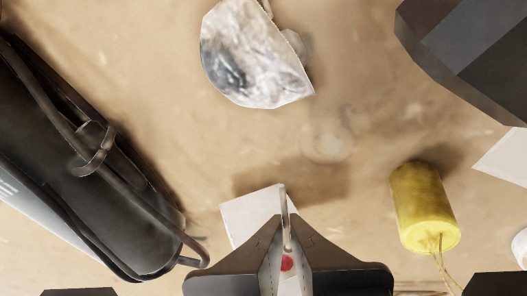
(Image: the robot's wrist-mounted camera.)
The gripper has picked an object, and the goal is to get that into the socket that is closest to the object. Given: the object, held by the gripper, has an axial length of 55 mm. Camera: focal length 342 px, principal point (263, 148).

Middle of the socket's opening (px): (283, 262)
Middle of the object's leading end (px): (288, 249)
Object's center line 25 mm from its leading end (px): (285, 223)
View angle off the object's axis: 36°
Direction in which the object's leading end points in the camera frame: [0.11, 0.79, 0.60]
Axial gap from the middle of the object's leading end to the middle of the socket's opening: 16 mm
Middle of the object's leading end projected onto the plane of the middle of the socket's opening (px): (290, 264)
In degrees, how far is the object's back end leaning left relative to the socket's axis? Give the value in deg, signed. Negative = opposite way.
0
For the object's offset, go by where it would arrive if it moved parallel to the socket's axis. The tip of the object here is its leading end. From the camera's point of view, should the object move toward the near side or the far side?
Toward the far side.
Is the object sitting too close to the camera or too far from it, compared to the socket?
Too close
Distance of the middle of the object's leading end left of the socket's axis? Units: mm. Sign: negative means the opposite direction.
-5
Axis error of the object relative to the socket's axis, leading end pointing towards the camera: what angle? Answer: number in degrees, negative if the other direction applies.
1
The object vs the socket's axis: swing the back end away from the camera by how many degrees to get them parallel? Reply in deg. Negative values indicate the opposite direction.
-1
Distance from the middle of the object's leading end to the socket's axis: 5 mm
